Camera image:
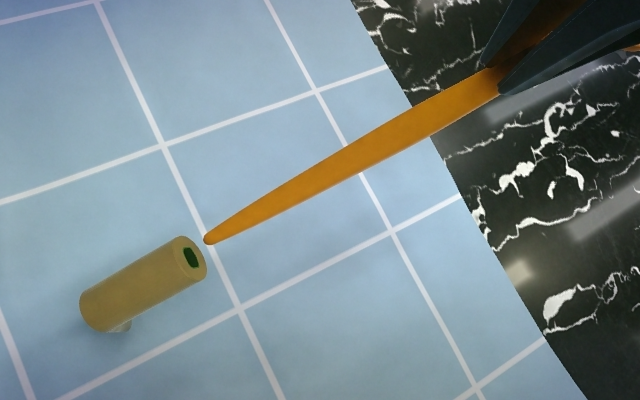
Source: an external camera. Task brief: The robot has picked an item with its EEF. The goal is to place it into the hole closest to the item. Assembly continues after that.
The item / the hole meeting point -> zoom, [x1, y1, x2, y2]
[120, 180, 260, 320]
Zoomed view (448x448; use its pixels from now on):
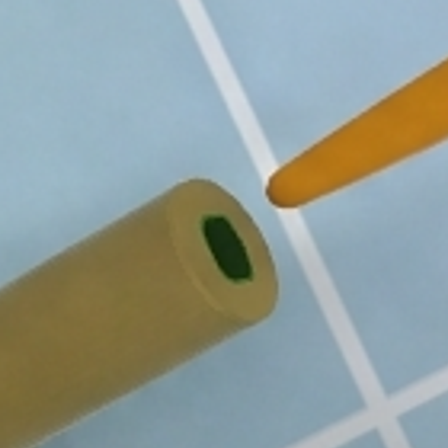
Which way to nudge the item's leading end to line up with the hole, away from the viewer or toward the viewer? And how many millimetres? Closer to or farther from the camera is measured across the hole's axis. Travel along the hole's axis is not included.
2.6 mm toward
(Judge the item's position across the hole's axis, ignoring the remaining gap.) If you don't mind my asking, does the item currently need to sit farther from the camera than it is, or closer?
closer
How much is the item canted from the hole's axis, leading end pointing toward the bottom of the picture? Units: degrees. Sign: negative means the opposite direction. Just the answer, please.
-1
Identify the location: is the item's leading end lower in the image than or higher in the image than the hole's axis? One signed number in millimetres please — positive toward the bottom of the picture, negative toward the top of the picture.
-2.3
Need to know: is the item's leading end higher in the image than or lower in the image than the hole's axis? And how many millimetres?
2.3 mm higher
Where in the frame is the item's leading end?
(269, 198)
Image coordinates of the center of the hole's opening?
(227, 248)
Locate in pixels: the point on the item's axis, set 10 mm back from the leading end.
(352, 152)
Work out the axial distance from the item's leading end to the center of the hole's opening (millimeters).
5.3
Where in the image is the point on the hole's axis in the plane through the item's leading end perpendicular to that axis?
(270, 224)
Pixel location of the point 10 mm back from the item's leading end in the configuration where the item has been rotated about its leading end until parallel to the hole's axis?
(351, 152)
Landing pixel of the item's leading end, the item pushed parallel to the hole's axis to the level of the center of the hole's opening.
(227, 222)
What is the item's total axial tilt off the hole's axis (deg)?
1
